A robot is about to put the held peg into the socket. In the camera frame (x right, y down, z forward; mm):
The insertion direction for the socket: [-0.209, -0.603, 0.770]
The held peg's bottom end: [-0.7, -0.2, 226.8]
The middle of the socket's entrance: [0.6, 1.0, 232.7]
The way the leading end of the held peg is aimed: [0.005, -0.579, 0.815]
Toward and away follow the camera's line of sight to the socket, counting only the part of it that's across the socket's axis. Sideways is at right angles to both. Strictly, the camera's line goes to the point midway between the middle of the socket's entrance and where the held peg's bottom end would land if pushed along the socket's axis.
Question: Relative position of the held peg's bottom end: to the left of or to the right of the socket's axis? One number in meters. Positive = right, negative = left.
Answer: -0.0008
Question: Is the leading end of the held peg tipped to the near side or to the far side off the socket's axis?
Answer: far side
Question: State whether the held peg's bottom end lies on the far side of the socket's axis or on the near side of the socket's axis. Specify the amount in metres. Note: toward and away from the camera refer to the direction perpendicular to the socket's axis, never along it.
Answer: 0.0050 m to the near side
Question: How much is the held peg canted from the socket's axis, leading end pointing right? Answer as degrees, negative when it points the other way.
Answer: 11
